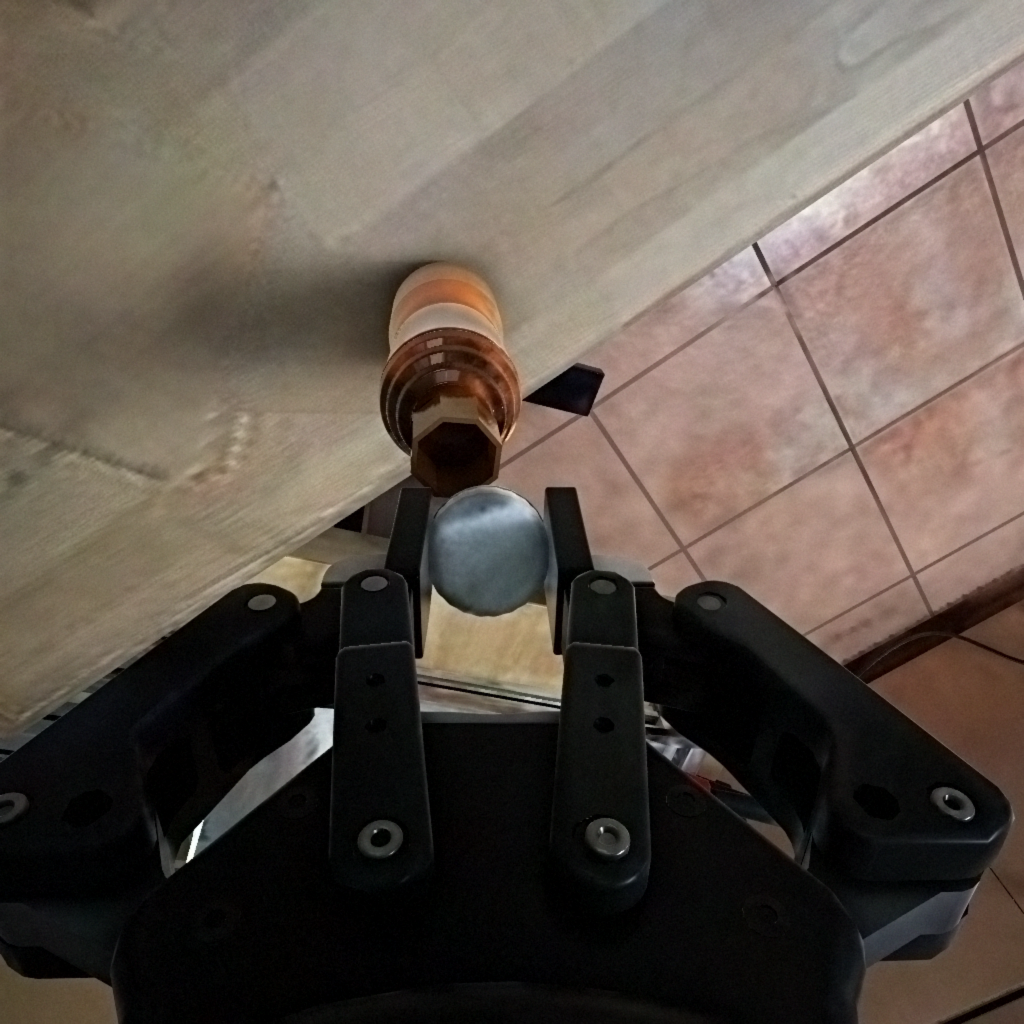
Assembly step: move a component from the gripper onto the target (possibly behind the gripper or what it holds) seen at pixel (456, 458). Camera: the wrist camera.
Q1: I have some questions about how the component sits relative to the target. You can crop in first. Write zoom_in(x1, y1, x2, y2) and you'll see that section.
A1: zoom_in(350, 360, 670, 680)
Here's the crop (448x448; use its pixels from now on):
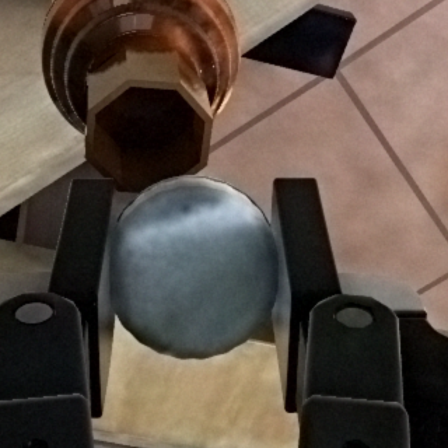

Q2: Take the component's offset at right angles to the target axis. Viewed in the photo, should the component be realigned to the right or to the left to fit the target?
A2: Left

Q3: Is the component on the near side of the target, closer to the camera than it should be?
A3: No

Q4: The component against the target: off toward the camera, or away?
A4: away

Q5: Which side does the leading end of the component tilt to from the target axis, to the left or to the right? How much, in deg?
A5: 1 degree right

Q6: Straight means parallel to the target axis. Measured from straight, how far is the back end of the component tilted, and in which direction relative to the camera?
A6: 26°, toward the camera

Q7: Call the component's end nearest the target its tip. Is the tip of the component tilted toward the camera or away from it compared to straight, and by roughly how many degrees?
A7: Away from the camera, 26°
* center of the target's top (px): (148, 138)
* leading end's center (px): (192, 259)
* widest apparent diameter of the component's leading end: 170 px
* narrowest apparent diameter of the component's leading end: 168 px
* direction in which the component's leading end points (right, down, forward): [-0.04, -0.07, 1.00]
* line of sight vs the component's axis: 7 degrees

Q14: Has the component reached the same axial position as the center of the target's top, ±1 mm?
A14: no
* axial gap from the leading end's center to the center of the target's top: 18.7 mm
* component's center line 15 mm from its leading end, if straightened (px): (199, 308)
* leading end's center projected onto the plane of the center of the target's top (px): (184, 207)
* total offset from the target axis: 16.0 mm
